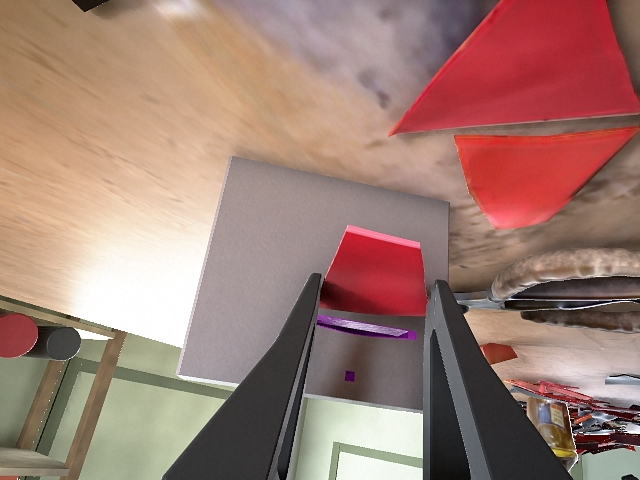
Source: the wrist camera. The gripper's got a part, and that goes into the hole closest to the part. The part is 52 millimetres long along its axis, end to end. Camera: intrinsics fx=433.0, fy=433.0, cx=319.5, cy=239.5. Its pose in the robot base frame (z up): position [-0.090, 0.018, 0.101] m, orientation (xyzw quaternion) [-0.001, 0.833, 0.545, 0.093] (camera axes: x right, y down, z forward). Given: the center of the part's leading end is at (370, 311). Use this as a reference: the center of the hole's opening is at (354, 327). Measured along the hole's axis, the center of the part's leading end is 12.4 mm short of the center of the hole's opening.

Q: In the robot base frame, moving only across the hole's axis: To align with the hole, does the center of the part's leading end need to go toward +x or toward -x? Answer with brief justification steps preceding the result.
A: Move to the right ≈ -2.7 mm, along [-0.95, 0.28, -0.16]
Move toward the bottom of the picture ≈ 3.6 mm, along [-0.15, 0.05, 0.99]
x: -2.7 × -0.95 + 3.6 × -0.15 = 2.0 mm
Answer: +x

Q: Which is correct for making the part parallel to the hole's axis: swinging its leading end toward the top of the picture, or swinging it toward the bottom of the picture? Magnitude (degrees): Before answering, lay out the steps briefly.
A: Leading end at (370, 311)
50 mm back along its center line: (379, 235)
If it were straight, that would be at (427, 271)
The difference has a component of 36.5 px toward the top of the picture
At about 3.63 px/mm, that's 36.5 / 3.63 = 10.1 mm
Its back end leans asin(10.1 / 50) = 12° that way, so its leading end points toward the bottom of the picture
Answer: 12° up

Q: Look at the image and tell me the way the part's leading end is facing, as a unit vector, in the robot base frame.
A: [0.02, 0.99, 0.16]

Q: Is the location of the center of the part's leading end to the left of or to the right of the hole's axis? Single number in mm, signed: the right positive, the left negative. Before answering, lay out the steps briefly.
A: Leading end at (370, 311), hole at (354, 327)
Gap along the axis ≈ 12.4 mm
Pushed straight in, it lands at (361, 318)
Its miss has a component of 6.7 px to the right
Scale that way ≈ 2.51 px/mm
Offset = 6.7 / 2.51 = 2.7 mm
Answer: 2.7

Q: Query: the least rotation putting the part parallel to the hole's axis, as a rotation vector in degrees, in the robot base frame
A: [-9, 3, -15]

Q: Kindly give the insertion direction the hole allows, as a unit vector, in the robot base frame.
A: [0.28, 0.96, 0.00]

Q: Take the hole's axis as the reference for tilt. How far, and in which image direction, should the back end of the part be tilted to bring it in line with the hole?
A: 13° to the right

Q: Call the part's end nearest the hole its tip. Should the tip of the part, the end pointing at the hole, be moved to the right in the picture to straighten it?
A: No

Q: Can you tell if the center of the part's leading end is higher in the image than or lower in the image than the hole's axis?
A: higher

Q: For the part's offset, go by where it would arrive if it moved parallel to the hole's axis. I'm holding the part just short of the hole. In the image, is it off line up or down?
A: up

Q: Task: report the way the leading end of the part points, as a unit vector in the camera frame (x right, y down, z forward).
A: [0.05, 0.55, 0.84]

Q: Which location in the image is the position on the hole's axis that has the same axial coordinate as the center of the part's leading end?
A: (363, 321)
